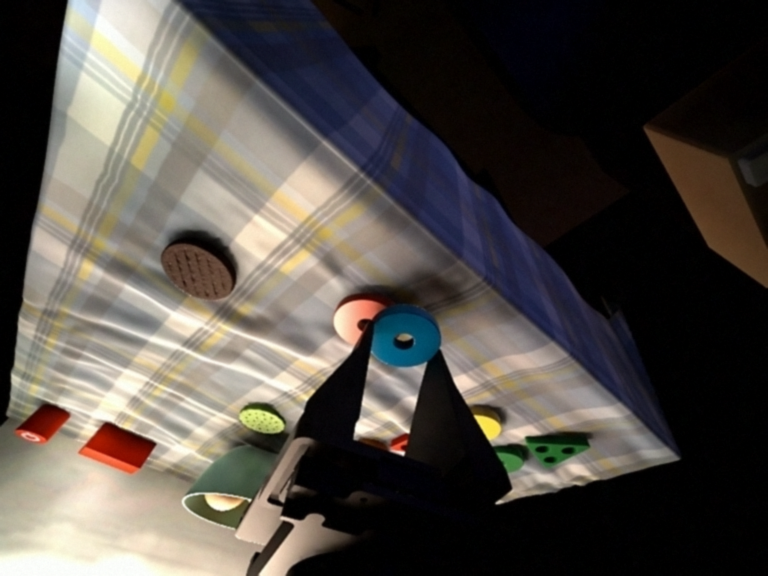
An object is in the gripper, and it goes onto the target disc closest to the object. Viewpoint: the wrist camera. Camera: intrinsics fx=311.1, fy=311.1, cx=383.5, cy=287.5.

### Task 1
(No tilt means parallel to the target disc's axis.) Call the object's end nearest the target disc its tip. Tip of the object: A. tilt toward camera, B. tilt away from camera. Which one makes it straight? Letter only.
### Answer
A

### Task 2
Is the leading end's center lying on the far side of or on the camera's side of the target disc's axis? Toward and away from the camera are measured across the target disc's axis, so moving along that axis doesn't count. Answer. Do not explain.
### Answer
Camera's side

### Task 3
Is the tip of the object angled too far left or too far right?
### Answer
Too far left

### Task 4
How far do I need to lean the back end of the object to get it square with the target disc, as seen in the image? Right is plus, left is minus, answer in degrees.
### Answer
-2°

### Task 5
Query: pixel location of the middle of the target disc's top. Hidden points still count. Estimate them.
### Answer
[367, 325]

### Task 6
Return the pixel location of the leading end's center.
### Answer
[403, 332]

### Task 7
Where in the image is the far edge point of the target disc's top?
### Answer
[365, 348]

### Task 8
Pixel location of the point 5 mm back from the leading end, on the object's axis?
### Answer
[403, 338]

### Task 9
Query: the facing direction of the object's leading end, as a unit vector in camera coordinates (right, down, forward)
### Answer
[0.06, -0.55, 0.83]

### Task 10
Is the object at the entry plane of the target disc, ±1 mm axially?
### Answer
No

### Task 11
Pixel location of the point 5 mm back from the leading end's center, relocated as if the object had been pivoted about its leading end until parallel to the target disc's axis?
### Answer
[403, 338]

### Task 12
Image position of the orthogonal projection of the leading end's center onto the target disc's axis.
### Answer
[365, 332]

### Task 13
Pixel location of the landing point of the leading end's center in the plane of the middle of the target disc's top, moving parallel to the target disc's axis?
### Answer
[404, 325]
